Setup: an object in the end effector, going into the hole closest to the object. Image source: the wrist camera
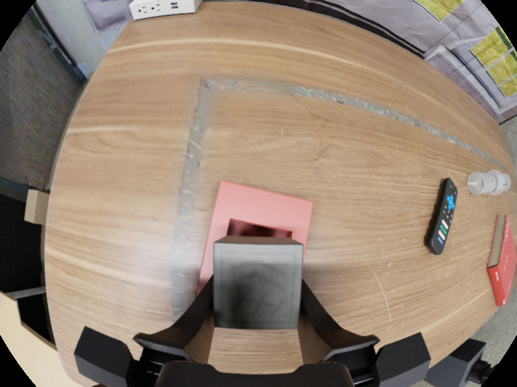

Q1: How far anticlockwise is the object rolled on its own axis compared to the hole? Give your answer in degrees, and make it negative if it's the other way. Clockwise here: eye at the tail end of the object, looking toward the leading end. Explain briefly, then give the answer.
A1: Across its leading end, its midline runs from [225, 268] to [287, 269]
Matched to the hole, that would run from [225, 262] to [287, 275]
So it's rolled about 10° anticlockwise
Final answer: +10
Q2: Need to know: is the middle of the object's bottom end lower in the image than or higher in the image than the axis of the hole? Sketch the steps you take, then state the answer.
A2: Leading end at [256, 269], hole at [254, 258]
Gap along the axis ≈ 8.4 mm
Pushed straight in, it lands at [255, 268]
Its miss has a component of 9.3 px toward the bottom of the picture
Scale that way ≈ 1.12 px/mm
Offset = 9.3 / 1.12 = 8.3 mm
Final answer: lower
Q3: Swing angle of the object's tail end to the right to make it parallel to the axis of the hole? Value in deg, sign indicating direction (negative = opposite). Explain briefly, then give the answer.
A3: Leading end at [256, 269]
50 mm back along its center line: [257, 288]
If it were straight, that would be at [265, 283]
The difference has a component of 8.3 px to the left
At about 1.69 px/mm, that's 8.3 / 1.69 = 4.9 mm
Its tail end leans asin(4.9 / 50) = 6° that way, so its leading end points to the right
Final answer: +6
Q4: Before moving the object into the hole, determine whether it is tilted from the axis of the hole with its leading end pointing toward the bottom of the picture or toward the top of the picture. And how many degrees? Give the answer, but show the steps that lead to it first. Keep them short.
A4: Leading end at [256, 269]
50 mm back along its center line: [257, 288]
If it were straight, that would be at [265, 283]
The difference has a component of 5.7 px toward the bottom of the picture
At about 1.59 px/mm, that's 5.7 / 1.59 = 3.6 mm
Its tail end leans asin(3.6 / 50) = 4° that way, so its leading end points toward the top of the picture
Final answer: up, 4°
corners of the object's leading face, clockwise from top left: [225, 235], [288, 237], [286, 300], [225, 298]
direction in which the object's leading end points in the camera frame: [-0.02, 0.14, 0.99]
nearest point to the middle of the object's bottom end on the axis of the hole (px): [255, 259]
